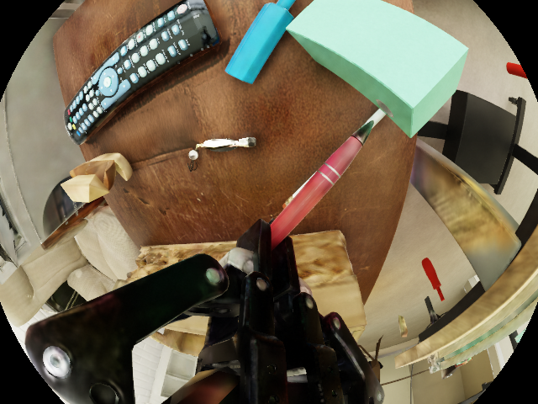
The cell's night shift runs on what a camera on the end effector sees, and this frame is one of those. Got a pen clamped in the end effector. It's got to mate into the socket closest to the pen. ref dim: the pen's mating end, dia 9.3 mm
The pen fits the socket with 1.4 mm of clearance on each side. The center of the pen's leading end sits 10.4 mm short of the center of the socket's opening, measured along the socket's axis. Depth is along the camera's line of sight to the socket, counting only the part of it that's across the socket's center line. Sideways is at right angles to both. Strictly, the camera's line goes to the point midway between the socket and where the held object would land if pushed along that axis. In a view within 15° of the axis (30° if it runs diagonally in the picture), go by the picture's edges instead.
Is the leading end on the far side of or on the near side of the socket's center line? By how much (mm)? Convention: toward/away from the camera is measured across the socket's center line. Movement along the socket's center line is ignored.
Hard to tell from this view: probably between 12.0 mm to the near side and 1.0 mm to the near side. I'd look again from closer, or from another side.
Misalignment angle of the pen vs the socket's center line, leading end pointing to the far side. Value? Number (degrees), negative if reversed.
17.6
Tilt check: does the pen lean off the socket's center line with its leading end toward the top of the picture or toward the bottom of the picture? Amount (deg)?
Up, 5.5°
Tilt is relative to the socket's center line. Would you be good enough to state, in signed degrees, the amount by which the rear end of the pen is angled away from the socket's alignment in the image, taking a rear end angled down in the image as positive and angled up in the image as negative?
+5.5°
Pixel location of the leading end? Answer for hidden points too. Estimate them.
[374, 119]
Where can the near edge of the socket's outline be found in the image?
[386, 106]
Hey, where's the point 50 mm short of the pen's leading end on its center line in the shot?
[315, 189]
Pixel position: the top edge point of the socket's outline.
[377, 100]
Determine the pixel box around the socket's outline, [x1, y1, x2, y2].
[376, 100, 392, 116]
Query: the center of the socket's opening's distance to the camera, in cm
12.0 cm
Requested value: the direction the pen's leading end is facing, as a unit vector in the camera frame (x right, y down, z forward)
[0.64, -0.74, -0.20]
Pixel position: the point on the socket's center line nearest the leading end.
[372, 120]
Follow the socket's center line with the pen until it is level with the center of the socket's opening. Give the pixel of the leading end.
[386, 107]
